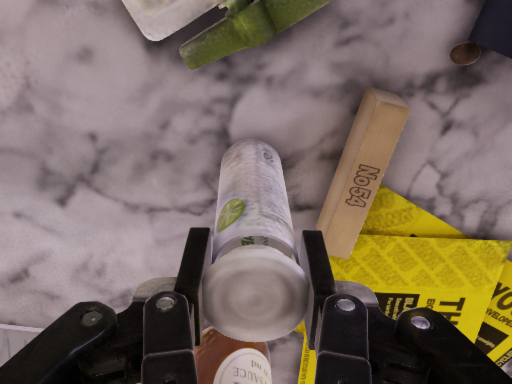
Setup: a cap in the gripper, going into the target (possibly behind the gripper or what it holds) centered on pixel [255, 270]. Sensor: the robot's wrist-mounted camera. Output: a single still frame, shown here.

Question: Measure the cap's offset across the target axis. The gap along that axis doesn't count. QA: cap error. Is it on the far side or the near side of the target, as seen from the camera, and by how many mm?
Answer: Far side, 1.5 mm
